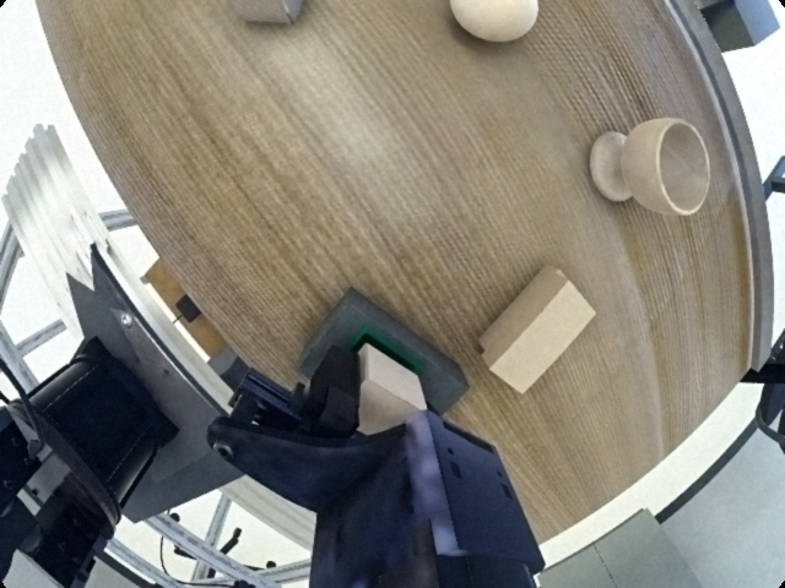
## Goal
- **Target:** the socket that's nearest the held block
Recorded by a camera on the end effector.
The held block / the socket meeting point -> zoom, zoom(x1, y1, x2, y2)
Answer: zoom(290, 290, 470, 470)
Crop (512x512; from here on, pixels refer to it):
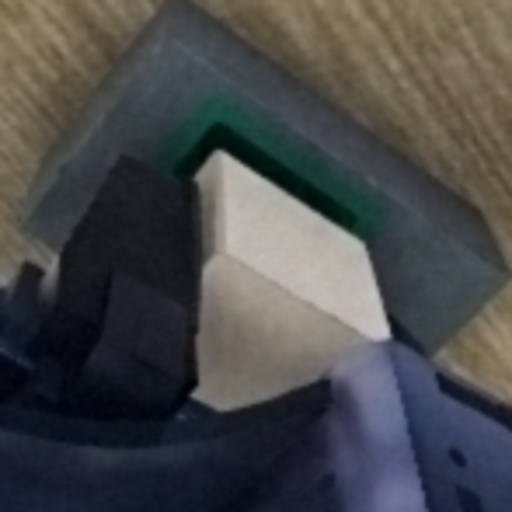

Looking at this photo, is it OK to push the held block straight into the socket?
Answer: Not yet. Move the held block 1.6 mm further from the camera. Then guide it straight in.

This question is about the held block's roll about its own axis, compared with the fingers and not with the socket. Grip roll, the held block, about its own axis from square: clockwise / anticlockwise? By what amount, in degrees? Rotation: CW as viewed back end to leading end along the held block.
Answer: 0 degrees

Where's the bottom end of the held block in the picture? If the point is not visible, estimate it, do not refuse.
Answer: (239, 262)

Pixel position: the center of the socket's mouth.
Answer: (235, 232)

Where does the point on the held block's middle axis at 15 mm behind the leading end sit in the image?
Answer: (242, 315)

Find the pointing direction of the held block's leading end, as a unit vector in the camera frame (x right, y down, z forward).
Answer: [-0.08, -0.29, 0.95]

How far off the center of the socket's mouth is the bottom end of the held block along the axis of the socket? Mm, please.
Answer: 12.1 mm

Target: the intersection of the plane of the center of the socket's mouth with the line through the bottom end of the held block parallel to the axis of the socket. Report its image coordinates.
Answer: (238, 224)
